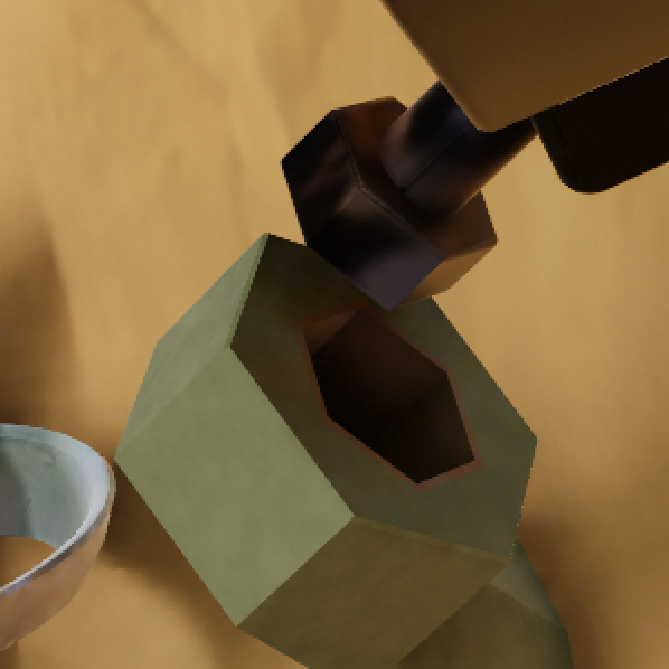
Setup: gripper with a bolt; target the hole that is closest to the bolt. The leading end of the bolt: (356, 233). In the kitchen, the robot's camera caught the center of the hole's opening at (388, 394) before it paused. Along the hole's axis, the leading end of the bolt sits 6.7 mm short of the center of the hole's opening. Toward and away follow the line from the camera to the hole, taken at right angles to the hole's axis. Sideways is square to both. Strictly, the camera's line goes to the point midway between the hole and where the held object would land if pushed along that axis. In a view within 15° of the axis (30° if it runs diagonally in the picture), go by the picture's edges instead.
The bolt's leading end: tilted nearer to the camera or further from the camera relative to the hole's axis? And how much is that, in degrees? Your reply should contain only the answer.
nearer, 1.1°
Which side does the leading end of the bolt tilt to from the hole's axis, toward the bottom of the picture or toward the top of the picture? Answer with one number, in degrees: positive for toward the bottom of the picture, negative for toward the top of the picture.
-0.9
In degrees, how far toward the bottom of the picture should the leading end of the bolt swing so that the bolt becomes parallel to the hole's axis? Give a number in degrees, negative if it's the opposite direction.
0.9
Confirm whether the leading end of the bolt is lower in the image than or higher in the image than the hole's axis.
higher
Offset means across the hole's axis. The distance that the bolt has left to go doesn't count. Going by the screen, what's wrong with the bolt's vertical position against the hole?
It's high
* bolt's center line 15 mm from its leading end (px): (447, 146)
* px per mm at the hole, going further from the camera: 5.1
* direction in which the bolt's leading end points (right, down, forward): [-0.63, 0.54, 0.55]
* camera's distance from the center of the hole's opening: 42.7 cm
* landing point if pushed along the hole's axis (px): (317, 272)
